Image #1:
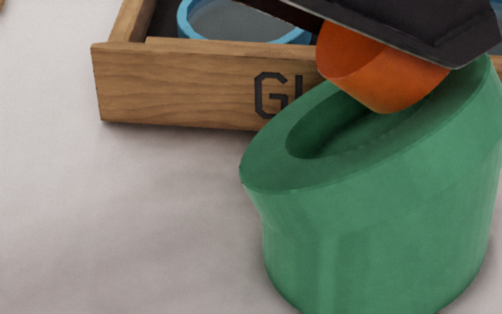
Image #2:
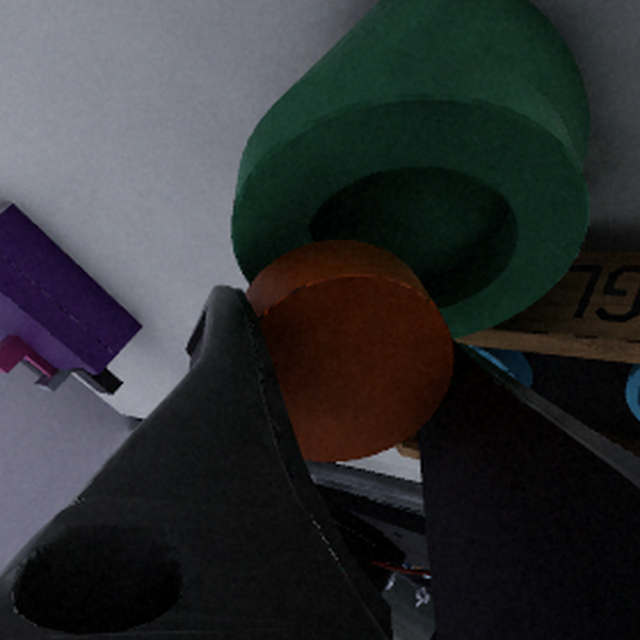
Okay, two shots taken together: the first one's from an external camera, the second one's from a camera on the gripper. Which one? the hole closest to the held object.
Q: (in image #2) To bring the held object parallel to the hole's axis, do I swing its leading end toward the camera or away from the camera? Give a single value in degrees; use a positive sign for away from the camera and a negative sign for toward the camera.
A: -24.9

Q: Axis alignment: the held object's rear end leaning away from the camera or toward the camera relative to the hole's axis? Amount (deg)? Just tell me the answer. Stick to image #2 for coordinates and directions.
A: Toward, 24.9°

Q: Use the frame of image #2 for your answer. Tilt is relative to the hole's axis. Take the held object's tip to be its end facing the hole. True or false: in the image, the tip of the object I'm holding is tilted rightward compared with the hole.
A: False

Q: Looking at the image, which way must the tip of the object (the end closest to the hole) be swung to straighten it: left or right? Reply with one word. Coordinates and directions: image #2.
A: right

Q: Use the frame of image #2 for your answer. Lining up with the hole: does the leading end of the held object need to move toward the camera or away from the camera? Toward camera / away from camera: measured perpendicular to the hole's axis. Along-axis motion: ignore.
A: Toward

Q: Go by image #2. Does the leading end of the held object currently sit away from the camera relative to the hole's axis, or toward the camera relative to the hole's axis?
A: Away
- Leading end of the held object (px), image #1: [419, 43]
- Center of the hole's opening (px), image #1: [359, 111]
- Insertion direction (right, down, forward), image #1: [0.46, 0.82, 0.35]
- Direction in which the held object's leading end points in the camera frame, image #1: [0.77, 0.48, 0.42]
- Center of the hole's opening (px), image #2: [411, 250]
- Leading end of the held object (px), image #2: [334, 331]
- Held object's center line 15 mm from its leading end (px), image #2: [348, 376]
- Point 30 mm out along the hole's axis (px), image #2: [427, 400]
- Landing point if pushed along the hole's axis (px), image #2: [334, 294]
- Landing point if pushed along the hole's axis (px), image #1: [434, 76]

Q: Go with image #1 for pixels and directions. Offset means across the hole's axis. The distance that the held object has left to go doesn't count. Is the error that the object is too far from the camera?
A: No
